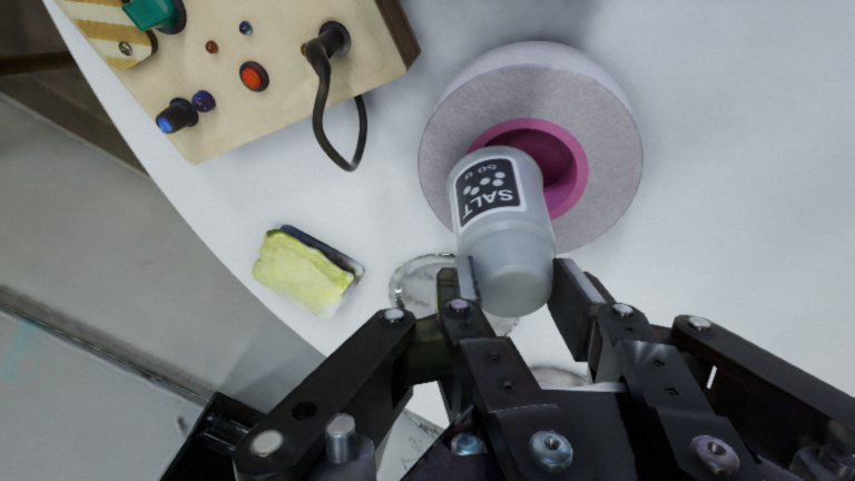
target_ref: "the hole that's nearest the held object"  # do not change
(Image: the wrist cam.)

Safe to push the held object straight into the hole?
No. Tilt the held object's back end 11.5° left, pivoting on its leading end. Move the held object 13 mm right and 4 mm towards the camera. Then push it straight in.
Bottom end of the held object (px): x=493, y=186
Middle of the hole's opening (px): x=523, y=176
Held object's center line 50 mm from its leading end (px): x=506, y=257
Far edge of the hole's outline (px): x=516, y=217
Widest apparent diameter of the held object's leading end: 96 px
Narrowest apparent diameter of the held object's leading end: 78 px
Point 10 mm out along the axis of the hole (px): x=522, y=187
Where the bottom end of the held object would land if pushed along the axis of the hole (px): x=494, y=180
